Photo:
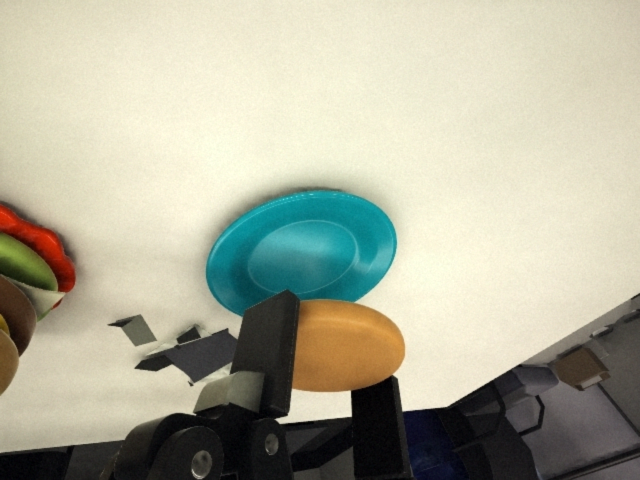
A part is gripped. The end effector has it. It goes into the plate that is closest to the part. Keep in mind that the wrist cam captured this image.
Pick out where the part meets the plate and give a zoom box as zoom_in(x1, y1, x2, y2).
zoom_in(150, 140, 480, 470)
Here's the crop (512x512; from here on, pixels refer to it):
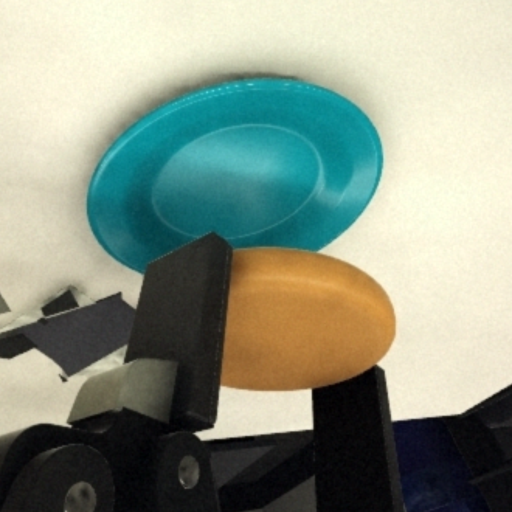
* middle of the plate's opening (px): [242, 202]
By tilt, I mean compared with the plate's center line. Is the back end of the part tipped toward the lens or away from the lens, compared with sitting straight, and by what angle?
Toward the lens, 4°
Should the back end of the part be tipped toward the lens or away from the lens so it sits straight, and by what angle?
Away from the lens, 4°
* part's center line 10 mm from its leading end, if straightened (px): [279, 346]
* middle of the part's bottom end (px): [270, 311]
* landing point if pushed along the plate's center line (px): [239, 195]
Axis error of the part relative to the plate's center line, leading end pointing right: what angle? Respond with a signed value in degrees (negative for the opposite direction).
14
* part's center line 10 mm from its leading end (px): [269, 346]
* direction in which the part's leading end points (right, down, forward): [0.02, -0.70, 0.72]
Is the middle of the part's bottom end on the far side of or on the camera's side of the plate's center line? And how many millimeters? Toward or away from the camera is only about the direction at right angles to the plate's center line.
camera's side, 4 mm
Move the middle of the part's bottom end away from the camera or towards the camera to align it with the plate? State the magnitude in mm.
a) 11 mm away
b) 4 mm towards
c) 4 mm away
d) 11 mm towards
c
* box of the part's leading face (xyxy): [152, 242, 388, 360]
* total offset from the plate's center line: 4 mm
